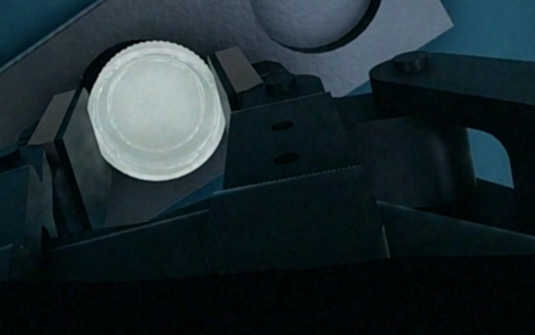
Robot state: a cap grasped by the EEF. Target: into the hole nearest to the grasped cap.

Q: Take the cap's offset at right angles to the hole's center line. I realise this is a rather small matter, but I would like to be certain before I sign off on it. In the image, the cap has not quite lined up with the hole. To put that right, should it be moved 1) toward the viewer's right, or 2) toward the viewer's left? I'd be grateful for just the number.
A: 2
